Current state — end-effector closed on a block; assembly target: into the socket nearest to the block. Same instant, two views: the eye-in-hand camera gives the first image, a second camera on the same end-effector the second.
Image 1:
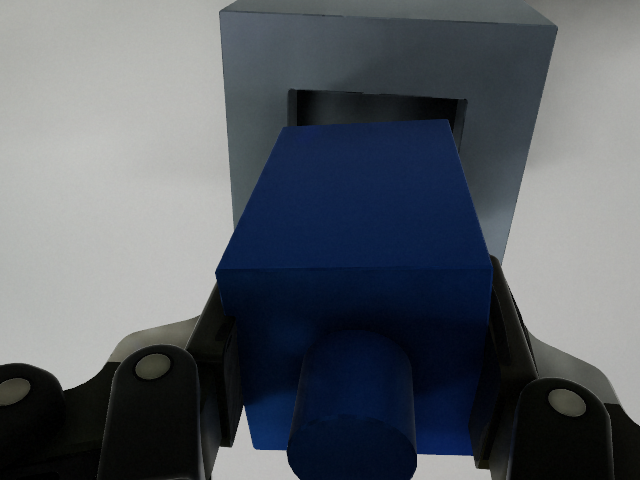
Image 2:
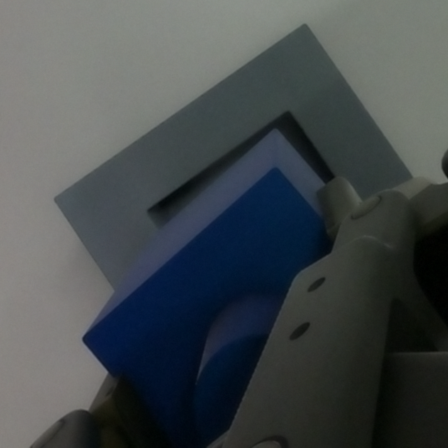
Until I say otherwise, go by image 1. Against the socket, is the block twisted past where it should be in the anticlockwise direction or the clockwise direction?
anticlockwise
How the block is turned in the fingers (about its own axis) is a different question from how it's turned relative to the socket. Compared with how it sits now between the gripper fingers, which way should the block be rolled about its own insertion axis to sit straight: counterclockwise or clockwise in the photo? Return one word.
clockwise
